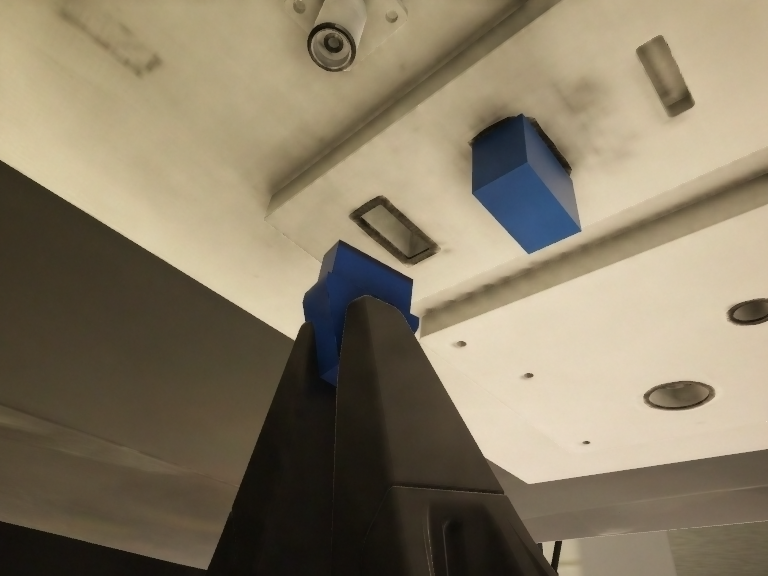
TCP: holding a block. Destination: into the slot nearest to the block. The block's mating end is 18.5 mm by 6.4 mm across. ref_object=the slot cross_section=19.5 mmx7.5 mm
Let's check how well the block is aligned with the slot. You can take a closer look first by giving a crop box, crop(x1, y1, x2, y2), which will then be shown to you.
crop(230, 30, 560, 360)
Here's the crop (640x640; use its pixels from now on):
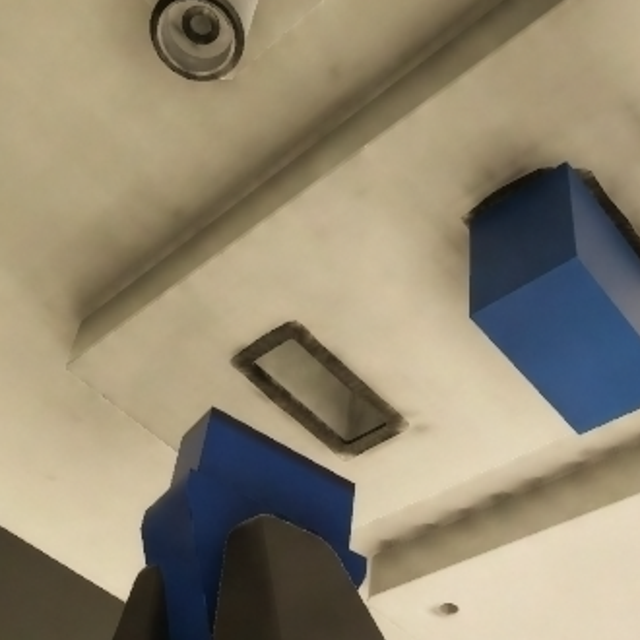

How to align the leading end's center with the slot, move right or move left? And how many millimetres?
4.7 mm right

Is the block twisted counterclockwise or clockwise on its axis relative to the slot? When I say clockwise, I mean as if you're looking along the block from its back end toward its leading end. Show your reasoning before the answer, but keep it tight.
Across its leading end, its midline runs from [196, 421] to [338, 497]
Matched to the slot, that would run from [208, 412] to [326, 504]
So it's rolled about 12° counterclockwise
Answer: Counterclockwise

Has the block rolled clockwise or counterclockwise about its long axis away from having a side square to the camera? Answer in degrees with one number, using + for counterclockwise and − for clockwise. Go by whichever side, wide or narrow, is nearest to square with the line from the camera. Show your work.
Across its leading end, its midline runs from [196, 421] to [338, 497]
Square to the camera, that would run from [185, 446] to [354, 475]
So it's rolled about 28° clockwise
Answer: -28

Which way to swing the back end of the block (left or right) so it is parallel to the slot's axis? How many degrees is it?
0 deg

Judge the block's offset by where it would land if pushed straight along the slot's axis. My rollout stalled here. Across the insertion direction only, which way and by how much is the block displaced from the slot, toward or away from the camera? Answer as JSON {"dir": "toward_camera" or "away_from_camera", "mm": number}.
{"dir": "toward_camera", "mm": 12.3}

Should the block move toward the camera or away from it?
away

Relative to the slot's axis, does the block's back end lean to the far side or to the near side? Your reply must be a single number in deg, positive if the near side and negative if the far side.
-1

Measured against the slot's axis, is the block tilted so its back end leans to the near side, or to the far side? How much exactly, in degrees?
1 deg to the far side

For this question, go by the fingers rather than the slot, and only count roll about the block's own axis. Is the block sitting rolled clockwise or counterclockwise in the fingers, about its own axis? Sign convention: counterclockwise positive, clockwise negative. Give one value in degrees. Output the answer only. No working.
13

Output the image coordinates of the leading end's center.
[270, 460]

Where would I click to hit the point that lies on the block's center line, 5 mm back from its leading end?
[263, 497]

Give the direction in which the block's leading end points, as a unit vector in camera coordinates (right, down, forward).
[0.11, -0.79, 0.61]

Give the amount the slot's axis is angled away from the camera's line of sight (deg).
45

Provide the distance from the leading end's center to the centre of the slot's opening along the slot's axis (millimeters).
23.3

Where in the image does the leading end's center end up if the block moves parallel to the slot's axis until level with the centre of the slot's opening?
[295, 318]

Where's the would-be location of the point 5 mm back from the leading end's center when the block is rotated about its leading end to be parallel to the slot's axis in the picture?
[263, 496]

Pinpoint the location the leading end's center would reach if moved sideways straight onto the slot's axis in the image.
[301, 535]
